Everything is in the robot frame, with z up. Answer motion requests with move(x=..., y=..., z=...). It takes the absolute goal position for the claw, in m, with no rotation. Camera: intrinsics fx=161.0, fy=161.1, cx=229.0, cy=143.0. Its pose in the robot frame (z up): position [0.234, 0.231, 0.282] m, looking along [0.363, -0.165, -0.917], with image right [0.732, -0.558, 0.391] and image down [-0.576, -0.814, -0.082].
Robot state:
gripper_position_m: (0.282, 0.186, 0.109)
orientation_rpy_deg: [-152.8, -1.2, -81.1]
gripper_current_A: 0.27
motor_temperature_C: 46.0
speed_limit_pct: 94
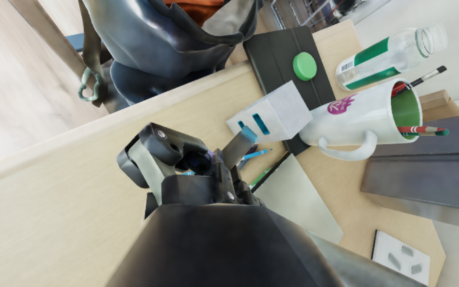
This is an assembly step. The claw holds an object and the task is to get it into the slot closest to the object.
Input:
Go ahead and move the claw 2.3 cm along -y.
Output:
move(x=0.282, y=0.163, z=0.109)
